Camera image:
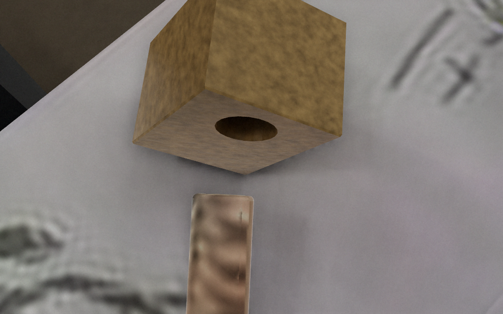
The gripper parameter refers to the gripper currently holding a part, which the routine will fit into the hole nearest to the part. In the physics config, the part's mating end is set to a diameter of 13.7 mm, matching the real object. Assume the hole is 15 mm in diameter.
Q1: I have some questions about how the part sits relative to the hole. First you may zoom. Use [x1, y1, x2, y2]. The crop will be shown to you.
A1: [40, 0, 330, 290]
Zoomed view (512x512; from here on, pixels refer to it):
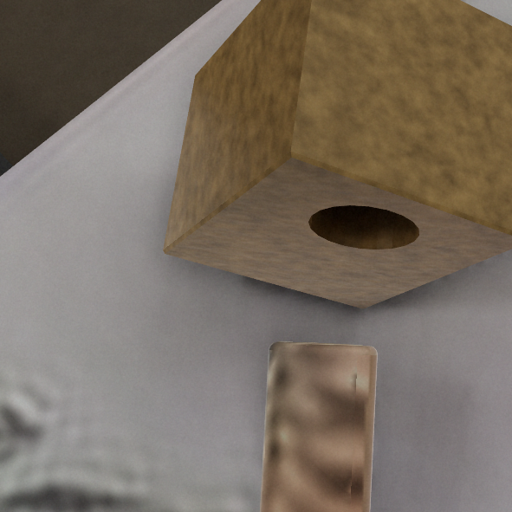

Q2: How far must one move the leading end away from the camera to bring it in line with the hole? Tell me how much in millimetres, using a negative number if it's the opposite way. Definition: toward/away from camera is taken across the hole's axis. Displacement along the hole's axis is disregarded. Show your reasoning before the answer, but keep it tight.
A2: Leading end at [323, 343], hole at [364, 228]
Gap along the axis ≈ 17.5 mm
Pushed straight in, it lands at [338, 217]
Its miss has a component of 8.4 px towards the camera
Scale that way ≈ 2.87 px/mm
Offset = 8.4 / 2.87 = 2.9 mm
Answer: 2.9

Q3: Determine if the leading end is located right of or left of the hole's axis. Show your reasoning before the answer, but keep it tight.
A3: Leading end at [323, 343], hole at [364, 228]
Gap along the axis ≈ 17.5 mm
Pushed straight in, it lands at [338, 217]
Its miss has a component of 26.7 px left
Scale that way ≈ 7.44 px/mm
Offset = 26.7 / 7.44 = 3.6 mm
Answer: left

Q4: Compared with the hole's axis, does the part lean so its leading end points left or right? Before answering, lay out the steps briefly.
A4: Leading end at [323, 343]
10 mm back along its center line: [319, 423]
If it were straight, that would be at [314, 422]
The difference has a component of 4.8 px right
At about 8.05 px/mm, that's 4.8 / 8.05 = 0.6 mm
Its tail end leans asin(0.6 / 10) = 3° that way, so its leading end points left
Answer: left

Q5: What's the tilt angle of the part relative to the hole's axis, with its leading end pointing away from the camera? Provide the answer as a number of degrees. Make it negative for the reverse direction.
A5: -16

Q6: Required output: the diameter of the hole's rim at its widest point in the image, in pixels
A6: 110

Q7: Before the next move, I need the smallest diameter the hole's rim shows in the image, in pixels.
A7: 42

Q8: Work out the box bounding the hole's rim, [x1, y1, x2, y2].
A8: [309, 205, 419, 249]

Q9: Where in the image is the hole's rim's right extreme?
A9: [419, 234]

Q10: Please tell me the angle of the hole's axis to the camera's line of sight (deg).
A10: 68

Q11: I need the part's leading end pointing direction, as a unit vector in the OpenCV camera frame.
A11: [0.05, -1.00, 0.06]

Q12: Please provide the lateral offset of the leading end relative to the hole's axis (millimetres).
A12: 4.6
